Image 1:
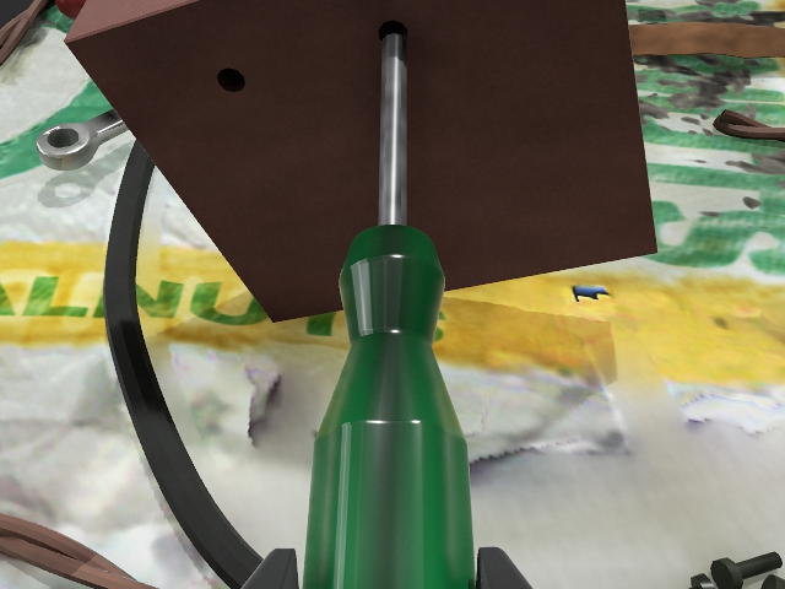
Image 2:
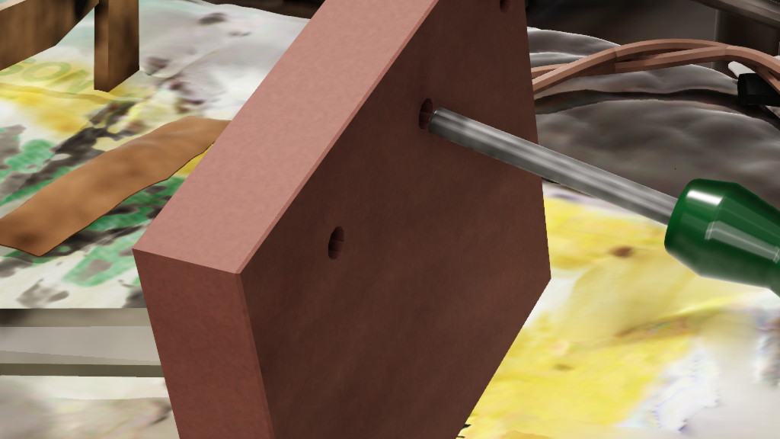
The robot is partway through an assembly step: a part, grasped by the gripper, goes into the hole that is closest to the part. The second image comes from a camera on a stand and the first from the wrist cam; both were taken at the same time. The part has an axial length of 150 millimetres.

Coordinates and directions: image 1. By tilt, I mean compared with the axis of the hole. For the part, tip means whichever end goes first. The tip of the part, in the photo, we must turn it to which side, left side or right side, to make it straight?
right

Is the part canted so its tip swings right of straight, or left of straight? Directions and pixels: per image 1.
Left

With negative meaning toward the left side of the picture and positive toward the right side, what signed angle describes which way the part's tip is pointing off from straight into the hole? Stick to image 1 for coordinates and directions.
-3°

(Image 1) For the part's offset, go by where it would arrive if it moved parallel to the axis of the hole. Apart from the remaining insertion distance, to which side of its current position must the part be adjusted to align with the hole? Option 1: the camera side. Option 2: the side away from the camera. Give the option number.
1

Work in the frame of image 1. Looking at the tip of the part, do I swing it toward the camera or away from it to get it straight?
Away
